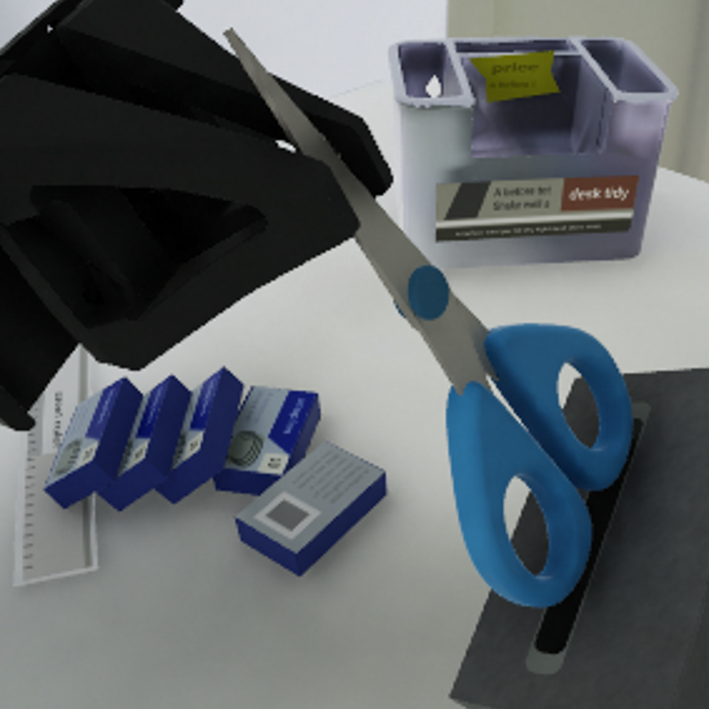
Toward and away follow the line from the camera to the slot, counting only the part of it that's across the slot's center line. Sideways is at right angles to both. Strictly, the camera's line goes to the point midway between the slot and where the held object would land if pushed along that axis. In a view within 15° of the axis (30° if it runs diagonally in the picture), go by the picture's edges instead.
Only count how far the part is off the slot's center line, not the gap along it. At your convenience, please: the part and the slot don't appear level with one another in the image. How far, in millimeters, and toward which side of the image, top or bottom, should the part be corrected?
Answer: Toward the bottom, 3.3 mm
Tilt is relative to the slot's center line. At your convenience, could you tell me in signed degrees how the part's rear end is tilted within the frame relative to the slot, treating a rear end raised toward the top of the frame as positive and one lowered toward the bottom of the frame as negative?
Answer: +4°
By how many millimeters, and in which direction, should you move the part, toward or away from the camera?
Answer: 1.3 mm away from the camera
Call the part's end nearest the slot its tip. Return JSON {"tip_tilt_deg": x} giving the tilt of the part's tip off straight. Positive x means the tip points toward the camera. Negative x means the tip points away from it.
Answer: {"tip_tilt_deg": -2}
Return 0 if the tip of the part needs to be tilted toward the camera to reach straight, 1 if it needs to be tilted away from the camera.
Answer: 0
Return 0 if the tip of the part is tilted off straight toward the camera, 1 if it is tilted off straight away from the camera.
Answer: 1
